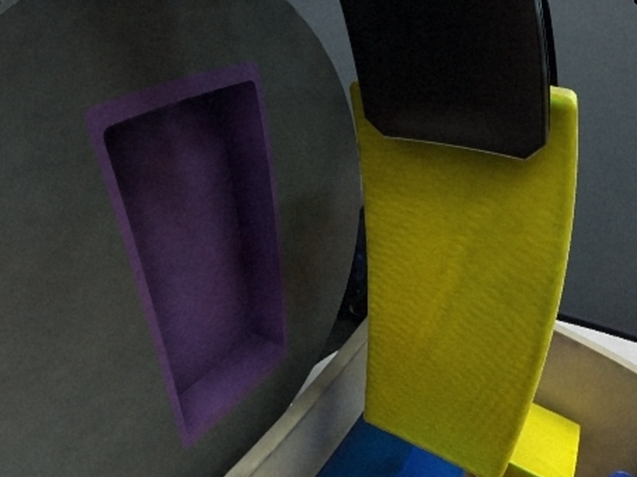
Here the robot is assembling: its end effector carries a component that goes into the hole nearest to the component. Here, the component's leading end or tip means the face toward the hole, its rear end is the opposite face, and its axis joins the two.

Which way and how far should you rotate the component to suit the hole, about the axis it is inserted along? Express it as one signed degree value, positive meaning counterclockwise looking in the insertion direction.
+2.6°
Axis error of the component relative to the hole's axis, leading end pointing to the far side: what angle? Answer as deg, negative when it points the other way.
+3.2
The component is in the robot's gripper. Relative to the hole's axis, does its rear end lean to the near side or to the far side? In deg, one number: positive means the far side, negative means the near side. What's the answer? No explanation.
-3.2
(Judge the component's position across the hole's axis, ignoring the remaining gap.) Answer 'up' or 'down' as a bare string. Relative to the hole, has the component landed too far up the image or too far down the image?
up
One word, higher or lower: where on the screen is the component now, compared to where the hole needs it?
higher
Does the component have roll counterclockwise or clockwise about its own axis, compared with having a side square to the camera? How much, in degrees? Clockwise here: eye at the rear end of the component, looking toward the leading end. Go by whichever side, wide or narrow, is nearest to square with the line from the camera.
24.1° counterclockwise
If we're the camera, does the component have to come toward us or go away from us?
toward us
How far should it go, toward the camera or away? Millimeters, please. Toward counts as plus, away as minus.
+14.0 mm
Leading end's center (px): (400, 247)
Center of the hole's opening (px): (223, 269)
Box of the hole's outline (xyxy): [100, 79, 284, 436]
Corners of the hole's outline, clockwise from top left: (100, 129), (254, 79), (284, 351), (187, 436)
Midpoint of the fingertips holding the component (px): (477, 126)
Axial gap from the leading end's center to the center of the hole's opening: 25.8 mm
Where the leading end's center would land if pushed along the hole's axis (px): (281, 213)
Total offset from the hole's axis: 19.4 mm
